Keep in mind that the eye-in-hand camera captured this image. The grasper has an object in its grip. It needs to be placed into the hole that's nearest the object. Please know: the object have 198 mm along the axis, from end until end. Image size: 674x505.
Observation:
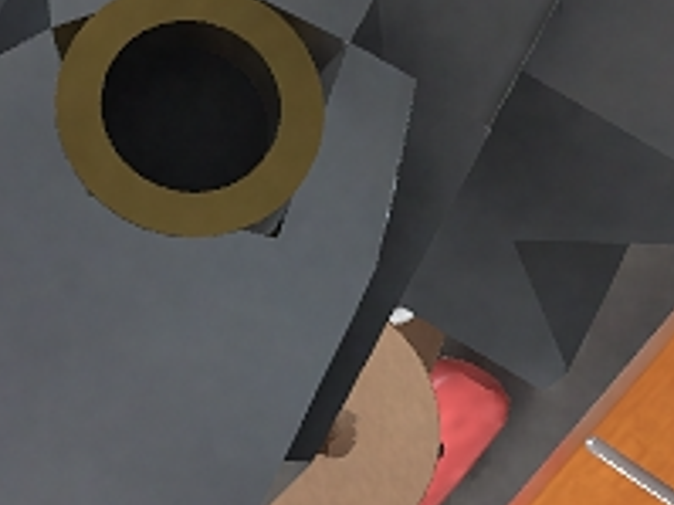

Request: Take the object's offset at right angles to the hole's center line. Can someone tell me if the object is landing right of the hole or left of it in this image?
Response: It's landing left of it.

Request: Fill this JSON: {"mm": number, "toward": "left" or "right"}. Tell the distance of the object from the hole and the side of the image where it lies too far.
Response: {"mm": 1, "toward": "left"}

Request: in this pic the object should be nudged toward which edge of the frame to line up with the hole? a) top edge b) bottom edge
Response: b

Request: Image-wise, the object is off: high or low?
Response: High
